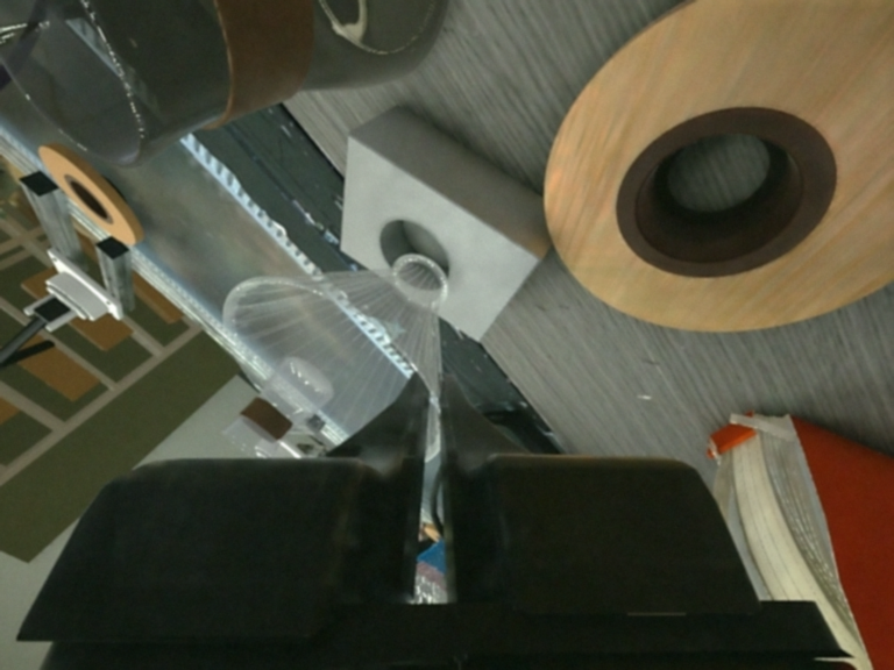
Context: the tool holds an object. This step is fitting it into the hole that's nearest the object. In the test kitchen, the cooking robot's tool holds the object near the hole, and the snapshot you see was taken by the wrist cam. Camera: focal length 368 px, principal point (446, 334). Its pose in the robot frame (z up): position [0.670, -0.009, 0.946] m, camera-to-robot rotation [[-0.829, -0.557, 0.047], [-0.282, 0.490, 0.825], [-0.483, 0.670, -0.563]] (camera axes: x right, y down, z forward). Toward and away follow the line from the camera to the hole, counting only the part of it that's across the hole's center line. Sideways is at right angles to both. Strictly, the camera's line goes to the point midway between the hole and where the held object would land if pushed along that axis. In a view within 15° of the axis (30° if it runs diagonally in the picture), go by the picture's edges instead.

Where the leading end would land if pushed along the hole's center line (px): (431, 269)
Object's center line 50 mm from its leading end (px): (371, 339)

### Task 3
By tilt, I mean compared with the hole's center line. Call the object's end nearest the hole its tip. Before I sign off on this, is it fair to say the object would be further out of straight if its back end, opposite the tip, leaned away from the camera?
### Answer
No

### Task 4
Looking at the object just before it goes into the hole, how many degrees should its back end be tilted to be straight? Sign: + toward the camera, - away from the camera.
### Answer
-10.0°
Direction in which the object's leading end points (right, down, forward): [0.39, -0.61, 0.69]
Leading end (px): (420, 282)

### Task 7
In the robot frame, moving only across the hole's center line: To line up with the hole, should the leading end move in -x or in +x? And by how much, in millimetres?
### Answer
+x, 12 mm
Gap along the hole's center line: 12 mm

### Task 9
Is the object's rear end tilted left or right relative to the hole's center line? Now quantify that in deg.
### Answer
Right, 0.3 degrees

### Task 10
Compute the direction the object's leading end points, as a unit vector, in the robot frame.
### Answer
[0.05, 0.17, -0.98]
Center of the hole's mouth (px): (413, 257)

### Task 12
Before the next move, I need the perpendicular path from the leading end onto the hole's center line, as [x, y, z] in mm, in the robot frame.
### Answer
[12.2, 0.0, 0.0]
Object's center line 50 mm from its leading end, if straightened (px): (363, 346)
